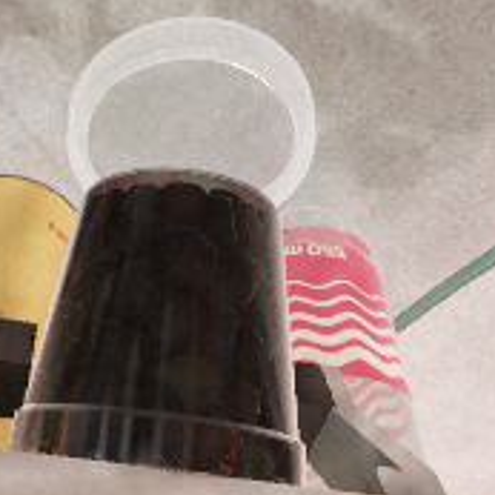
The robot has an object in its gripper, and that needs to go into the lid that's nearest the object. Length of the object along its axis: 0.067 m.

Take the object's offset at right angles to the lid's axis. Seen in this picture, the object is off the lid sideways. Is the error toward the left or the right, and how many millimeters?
Toward the left, 2.7 mm

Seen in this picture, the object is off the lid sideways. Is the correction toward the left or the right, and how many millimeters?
Toward the right, 2.7 mm

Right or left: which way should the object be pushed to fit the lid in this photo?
It should be pushed to the right.

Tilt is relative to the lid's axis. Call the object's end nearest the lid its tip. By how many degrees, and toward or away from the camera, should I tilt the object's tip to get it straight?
21 degrees, away from the camera.

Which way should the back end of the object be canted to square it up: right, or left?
It should be canted right.

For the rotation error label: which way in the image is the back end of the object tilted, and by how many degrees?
Left, 5°

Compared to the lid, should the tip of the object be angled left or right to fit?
Left.
